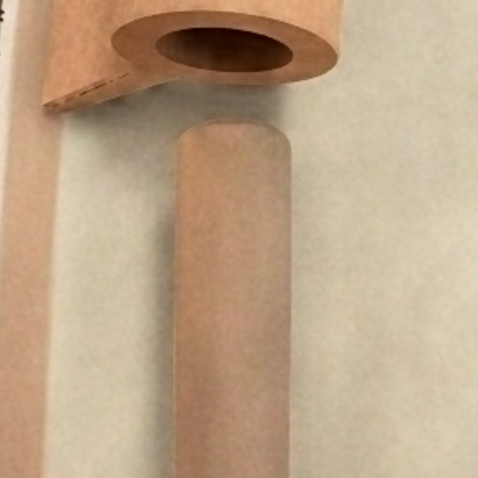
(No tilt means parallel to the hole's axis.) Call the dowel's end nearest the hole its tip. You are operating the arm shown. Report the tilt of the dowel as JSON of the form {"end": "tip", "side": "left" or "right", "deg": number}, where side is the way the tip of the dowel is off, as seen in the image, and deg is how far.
{"end": "tip", "side": "left", "deg": 4}
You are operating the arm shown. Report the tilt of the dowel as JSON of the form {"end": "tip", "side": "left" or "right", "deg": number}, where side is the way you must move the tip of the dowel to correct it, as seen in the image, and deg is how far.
{"end": "tip", "side": "right", "deg": 4}
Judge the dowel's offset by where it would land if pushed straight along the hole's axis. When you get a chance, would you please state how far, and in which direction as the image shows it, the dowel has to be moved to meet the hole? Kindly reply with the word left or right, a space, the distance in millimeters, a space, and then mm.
left 2 mm
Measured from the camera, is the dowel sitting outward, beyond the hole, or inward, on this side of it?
Outward
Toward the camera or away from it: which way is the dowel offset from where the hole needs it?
Away
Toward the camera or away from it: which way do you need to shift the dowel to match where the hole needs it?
Toward
